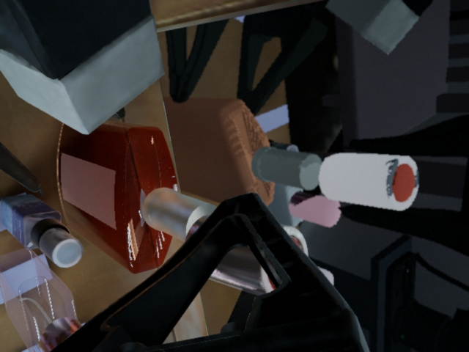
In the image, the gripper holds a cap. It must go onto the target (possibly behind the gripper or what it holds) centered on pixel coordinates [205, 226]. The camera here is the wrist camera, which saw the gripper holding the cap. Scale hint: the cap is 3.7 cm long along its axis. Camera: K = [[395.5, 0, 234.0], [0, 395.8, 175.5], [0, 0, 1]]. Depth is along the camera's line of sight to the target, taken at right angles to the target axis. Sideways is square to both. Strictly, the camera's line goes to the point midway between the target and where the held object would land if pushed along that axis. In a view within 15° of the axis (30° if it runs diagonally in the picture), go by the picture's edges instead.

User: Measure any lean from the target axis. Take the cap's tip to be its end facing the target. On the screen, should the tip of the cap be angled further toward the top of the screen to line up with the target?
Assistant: Yes
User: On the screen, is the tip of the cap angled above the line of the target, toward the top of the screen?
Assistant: No
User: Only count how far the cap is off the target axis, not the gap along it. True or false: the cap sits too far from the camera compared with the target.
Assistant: False
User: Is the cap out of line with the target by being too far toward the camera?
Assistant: Yes
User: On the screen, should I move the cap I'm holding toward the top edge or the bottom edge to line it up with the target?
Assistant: top
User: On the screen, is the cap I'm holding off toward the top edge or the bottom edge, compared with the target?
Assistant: bottom
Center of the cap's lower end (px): (208, 245)
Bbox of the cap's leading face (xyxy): [183, 214, 231, 276]
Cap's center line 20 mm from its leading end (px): (248, 254)
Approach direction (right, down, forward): [-0.66, -0.17, 0.73]
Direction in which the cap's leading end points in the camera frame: [-0.69, -0.03, 0.72]
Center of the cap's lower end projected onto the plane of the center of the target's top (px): (194, 238)
